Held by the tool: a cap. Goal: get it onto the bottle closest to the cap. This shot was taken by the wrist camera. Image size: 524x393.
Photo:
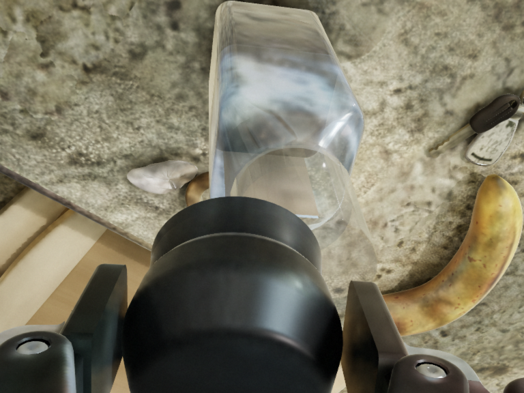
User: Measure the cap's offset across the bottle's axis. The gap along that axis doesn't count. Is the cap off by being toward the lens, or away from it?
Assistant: Toward the lens, 14 mm.
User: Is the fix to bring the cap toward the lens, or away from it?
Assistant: Away from the lens, 14 mm.
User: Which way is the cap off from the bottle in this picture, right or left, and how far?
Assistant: Left, 20 mm
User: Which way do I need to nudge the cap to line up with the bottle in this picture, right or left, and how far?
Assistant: Right, 20 mm
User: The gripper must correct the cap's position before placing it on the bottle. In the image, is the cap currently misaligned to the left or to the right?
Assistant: To the left
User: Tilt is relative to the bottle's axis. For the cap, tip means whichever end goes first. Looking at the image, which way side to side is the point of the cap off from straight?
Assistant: Right
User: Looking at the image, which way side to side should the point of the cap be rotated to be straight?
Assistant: Left
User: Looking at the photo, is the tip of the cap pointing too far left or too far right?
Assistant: It's pointing too far right.
